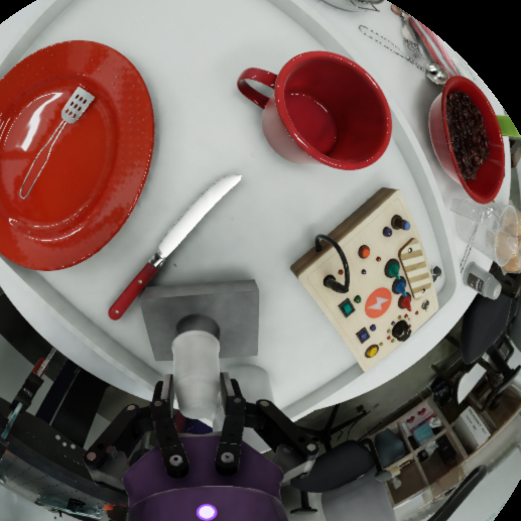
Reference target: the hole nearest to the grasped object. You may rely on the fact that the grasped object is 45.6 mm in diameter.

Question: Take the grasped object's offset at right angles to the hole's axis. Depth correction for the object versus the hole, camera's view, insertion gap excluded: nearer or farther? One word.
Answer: farther
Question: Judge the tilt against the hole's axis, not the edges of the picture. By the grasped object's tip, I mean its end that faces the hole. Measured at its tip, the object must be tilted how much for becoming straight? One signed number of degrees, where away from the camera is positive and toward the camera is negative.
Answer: +8°
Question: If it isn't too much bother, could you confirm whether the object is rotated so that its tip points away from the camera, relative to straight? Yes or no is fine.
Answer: No
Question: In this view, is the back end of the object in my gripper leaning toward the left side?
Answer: No
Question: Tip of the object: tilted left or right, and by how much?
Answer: Left by 5°
